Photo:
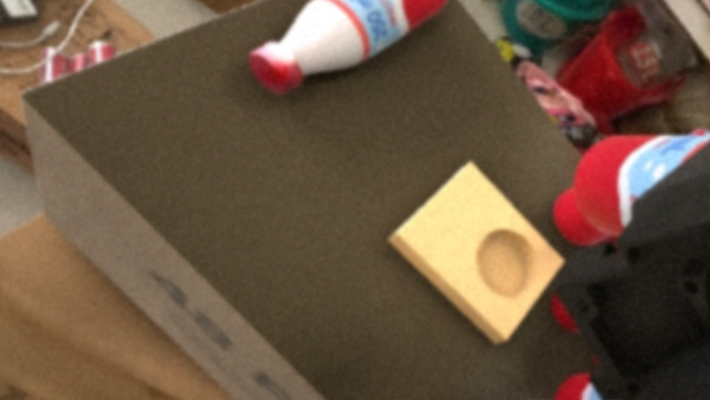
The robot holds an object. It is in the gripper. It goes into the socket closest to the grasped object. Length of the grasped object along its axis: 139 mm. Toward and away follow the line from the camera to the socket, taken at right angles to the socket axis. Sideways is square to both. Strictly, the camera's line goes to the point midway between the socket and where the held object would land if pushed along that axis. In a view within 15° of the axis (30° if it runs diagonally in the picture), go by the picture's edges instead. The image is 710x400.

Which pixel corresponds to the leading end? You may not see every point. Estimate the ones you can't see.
(614, 184)
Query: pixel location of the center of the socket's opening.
(508, 262)
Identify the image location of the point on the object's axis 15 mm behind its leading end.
(630, 186)
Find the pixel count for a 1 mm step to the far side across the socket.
1.3
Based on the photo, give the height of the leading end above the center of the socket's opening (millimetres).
143.3 mm
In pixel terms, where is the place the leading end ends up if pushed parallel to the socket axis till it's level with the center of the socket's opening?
(476, 259)
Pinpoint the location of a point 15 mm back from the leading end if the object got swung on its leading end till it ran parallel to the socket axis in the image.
(634, 173)
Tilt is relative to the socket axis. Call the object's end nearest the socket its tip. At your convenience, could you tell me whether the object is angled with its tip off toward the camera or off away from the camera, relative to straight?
Away
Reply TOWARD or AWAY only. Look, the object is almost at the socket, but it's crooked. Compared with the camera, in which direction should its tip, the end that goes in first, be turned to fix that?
TOWARD
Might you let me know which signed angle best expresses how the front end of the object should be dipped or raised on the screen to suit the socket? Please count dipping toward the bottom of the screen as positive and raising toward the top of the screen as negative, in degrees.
+18°
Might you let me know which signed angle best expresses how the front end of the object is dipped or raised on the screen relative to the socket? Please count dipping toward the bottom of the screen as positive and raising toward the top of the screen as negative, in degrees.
-18°
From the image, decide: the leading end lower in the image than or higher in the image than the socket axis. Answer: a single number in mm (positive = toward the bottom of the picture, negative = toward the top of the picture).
-11.5
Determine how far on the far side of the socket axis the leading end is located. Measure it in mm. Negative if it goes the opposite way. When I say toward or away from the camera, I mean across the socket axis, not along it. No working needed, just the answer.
-20.5
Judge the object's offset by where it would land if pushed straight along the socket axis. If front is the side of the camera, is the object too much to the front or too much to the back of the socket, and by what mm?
Too much to the front, 20.5 mm.
